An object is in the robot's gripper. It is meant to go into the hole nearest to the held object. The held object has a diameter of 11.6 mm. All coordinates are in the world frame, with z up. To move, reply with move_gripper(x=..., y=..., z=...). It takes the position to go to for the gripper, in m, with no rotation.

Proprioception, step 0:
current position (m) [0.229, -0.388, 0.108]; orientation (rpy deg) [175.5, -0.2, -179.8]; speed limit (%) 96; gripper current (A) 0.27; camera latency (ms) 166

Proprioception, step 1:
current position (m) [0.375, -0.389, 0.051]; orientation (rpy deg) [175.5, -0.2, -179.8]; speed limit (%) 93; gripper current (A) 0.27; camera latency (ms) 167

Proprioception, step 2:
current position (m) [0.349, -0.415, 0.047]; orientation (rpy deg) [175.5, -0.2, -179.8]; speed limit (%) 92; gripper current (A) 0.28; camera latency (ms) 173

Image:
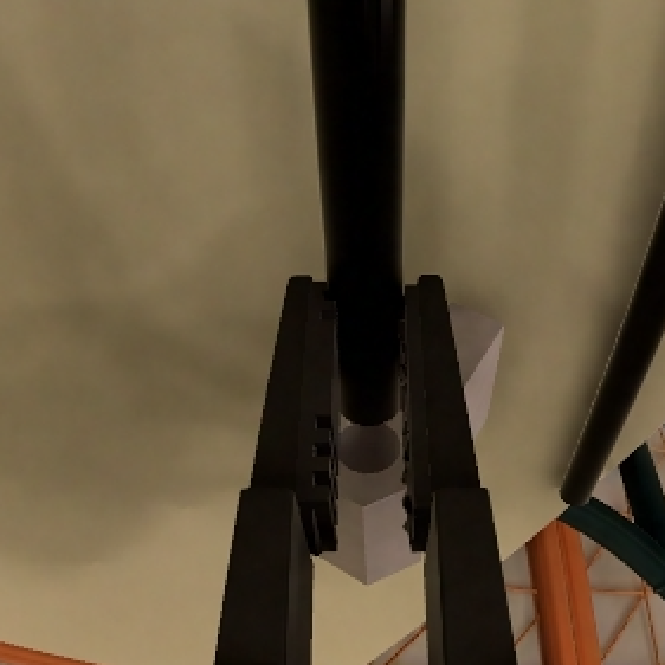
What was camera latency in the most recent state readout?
173 ms
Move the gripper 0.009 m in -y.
move_gripper(x=0.349, y=-0.424, z=0.047)
